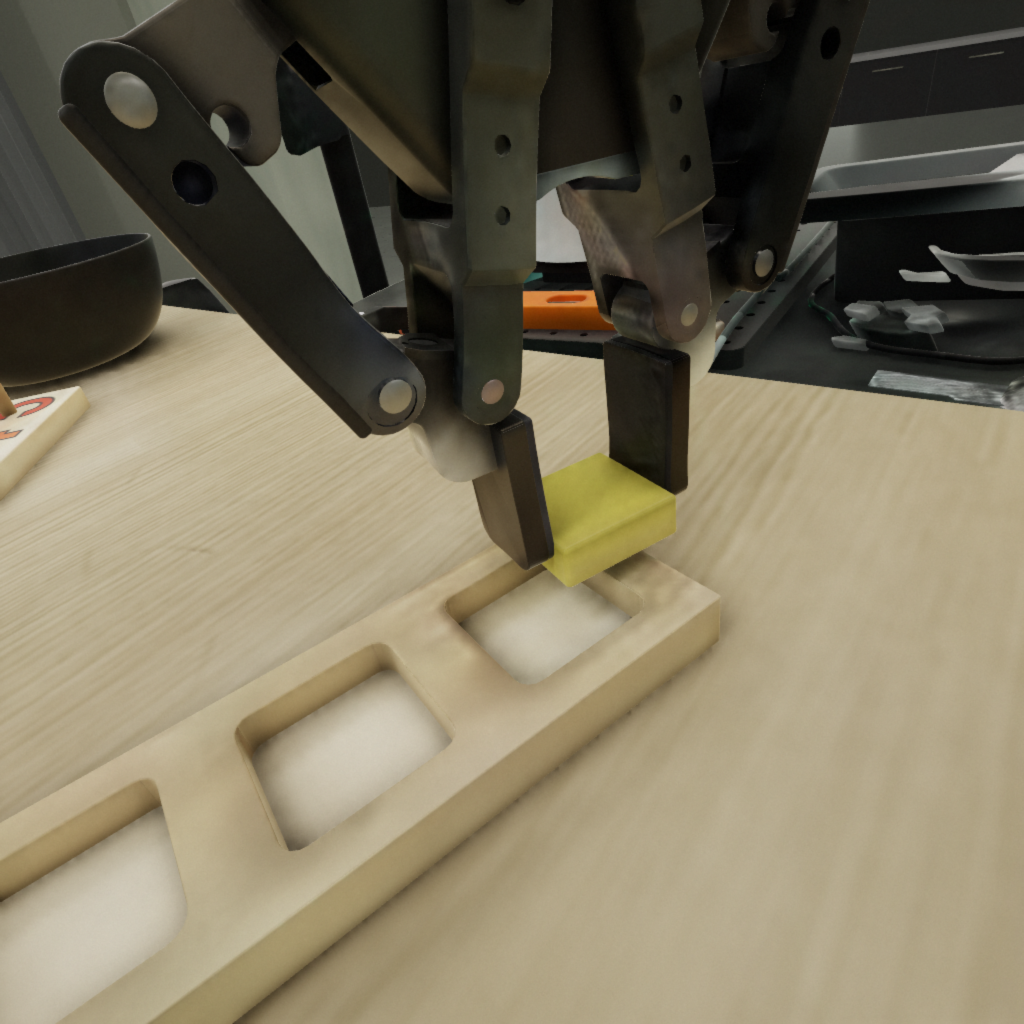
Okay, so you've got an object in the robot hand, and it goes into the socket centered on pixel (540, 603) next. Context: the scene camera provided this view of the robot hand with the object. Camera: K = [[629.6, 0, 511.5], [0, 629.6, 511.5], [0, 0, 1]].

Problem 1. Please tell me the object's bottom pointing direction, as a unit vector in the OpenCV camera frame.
[0.15, 0.82, 0.55]

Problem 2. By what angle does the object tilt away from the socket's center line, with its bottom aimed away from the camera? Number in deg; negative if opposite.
0.0

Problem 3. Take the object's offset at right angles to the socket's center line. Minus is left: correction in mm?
-13 mm

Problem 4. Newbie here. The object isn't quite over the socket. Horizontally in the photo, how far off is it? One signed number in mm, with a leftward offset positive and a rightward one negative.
-13 mm

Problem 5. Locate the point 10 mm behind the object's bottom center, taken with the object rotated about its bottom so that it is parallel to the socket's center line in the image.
(584, 498)

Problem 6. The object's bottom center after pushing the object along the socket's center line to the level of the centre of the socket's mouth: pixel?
(589, 550)

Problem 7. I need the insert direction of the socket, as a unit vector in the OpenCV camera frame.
[0.15, 0.82, 0.55]

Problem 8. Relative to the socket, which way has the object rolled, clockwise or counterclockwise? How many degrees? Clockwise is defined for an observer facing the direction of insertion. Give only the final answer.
clockwise, 5.8°

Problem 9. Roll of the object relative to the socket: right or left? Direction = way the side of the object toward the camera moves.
left

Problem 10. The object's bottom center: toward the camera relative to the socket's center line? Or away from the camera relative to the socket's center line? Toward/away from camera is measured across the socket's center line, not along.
away

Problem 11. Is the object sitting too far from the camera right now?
Yes

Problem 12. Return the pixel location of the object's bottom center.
(587, 532)

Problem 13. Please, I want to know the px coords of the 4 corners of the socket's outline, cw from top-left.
(436, 603), (551, 536), (652, 602), (526, 691)

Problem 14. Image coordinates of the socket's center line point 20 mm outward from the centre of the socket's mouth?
(528, 534)

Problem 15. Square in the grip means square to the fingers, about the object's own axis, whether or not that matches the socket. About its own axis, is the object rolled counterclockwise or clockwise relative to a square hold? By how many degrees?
clockwise, 0.1°

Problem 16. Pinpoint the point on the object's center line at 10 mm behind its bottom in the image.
(584, 498)

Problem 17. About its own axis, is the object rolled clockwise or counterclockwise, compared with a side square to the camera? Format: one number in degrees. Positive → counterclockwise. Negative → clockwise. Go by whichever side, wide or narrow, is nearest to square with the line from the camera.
32.4
